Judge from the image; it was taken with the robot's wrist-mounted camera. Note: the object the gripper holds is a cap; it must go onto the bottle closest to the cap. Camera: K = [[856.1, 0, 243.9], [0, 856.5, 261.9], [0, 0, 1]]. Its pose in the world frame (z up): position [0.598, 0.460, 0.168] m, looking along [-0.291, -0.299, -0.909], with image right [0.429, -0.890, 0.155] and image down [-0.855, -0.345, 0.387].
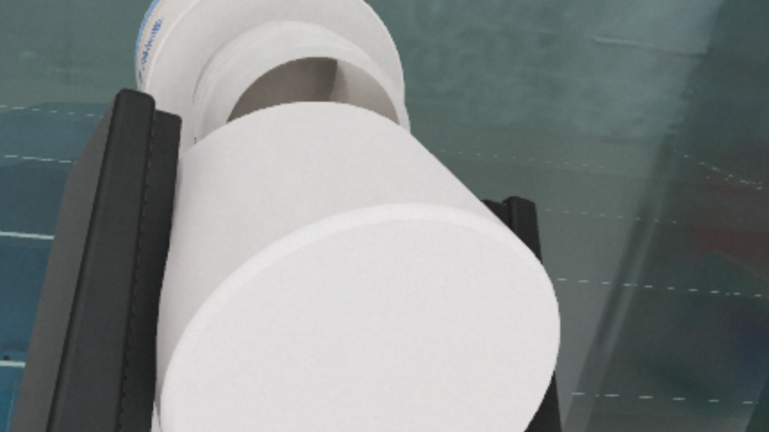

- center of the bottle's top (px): (312, 149)
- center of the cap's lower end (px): (294, 259)
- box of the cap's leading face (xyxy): [129, 100, 449, 390]
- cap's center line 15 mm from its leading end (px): (333, 328)
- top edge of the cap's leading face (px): (305, 100)
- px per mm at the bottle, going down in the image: 7.6
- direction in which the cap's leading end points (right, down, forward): [-0.23, -0.50, 0.84]
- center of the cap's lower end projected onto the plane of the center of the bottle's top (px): (279, 231)

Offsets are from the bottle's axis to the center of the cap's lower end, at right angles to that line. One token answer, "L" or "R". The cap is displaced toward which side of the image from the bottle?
L

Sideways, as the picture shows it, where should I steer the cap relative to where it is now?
Further right

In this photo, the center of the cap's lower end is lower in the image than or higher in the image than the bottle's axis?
lower

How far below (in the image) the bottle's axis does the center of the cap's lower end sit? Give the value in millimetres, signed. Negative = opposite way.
10.9

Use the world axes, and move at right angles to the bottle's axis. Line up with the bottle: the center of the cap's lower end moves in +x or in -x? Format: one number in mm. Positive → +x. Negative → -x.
11.6

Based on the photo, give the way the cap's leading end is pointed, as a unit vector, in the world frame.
[0.09, 0.12, -0.99]

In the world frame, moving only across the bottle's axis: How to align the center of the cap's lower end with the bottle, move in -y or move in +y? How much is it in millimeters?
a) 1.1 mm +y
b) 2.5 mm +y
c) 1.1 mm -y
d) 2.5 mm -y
a

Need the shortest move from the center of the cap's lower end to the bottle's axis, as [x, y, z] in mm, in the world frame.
[11.6, 1.1, 0.0]

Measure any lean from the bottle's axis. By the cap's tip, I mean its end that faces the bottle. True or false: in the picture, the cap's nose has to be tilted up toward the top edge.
False

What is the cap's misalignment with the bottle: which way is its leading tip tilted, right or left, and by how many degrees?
Left, 4 degrees

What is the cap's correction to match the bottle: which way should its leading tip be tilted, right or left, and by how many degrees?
Right, 4 degrees
